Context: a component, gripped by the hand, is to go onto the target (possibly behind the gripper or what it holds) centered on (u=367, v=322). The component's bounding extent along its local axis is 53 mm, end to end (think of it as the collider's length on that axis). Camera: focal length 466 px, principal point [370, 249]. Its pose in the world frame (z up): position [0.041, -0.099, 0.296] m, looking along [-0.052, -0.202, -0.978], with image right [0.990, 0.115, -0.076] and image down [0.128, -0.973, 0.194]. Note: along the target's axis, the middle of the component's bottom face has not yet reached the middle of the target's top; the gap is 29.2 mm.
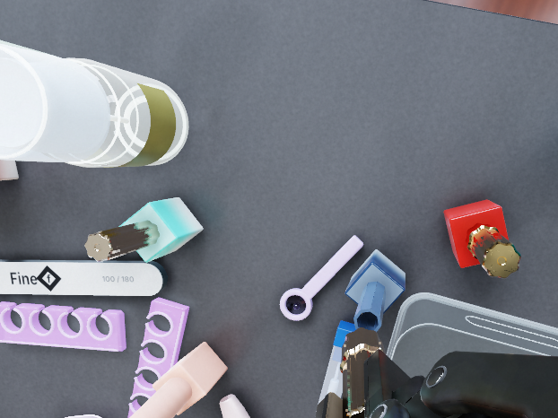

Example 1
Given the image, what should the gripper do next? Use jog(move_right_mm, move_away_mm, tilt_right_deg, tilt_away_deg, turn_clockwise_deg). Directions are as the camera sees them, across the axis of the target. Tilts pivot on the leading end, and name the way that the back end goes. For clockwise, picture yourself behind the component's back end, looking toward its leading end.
jog(-0.3, 0.3, -9, -2, 0)
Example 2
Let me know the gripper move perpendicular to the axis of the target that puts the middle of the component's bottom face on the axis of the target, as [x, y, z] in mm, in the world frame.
[-0.3, -0.3, 0.0]
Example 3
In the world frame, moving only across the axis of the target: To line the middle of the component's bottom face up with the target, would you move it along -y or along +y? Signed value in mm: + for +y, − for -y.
0
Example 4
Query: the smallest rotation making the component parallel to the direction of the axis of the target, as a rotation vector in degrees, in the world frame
[-3, -8, 0]
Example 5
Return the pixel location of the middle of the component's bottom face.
[362, 346]
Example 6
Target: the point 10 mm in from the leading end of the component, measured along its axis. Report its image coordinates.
[363, 358]
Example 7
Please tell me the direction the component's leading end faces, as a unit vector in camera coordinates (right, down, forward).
[-0.06, -0.27, 0.96]
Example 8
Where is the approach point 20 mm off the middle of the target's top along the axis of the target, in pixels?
[363, 338]
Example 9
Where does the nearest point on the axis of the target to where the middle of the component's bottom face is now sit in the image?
[361, 346]
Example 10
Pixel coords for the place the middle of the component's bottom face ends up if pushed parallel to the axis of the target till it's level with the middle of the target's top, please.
[368, 321]
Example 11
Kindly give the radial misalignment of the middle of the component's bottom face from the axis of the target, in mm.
0 mm
